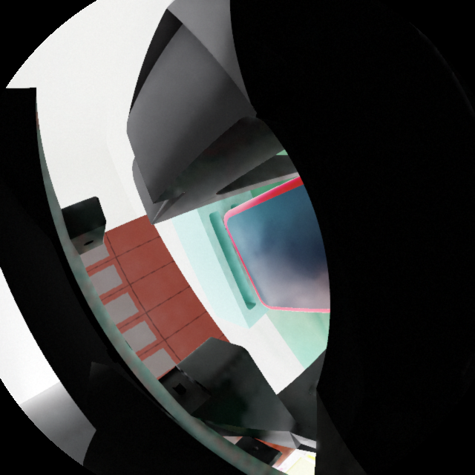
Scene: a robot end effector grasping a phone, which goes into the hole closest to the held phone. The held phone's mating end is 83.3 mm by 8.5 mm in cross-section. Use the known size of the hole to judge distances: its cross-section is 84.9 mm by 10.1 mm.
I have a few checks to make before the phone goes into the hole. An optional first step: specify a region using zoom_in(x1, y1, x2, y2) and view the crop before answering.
zoom_in(170, 160, 350, 340)
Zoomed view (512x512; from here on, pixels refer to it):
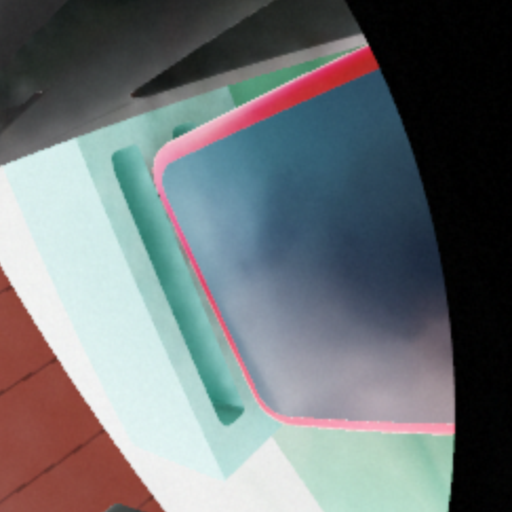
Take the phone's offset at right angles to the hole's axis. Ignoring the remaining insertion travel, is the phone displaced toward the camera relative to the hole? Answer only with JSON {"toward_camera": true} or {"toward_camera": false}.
{"toward_camera": false}
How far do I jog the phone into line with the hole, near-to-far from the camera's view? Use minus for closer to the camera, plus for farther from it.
-7.2 mm
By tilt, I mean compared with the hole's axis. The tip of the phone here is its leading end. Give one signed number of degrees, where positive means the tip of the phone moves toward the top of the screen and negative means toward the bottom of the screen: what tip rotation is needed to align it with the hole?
6
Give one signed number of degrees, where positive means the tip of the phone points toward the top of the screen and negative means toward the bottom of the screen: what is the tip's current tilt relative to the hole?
-6
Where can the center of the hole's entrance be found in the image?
[182, 296]
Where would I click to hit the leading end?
[214, 294]
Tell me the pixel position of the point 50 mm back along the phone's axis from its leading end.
[371, 270]
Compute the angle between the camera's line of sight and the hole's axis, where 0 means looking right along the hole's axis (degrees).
38 deg
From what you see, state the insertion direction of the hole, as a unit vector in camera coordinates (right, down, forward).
[-0.62, 0.10, 0.77]
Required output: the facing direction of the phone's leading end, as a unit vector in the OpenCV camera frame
[-0.62, 0.19, 0.76]
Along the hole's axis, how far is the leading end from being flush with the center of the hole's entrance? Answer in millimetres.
5.0 mm
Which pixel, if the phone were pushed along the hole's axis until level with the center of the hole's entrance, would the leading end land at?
[202, 294]
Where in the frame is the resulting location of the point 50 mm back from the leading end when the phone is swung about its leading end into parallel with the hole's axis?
[373, 294]
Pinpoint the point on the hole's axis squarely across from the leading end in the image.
[193, 296]
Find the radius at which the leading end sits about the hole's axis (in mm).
7.2 mm
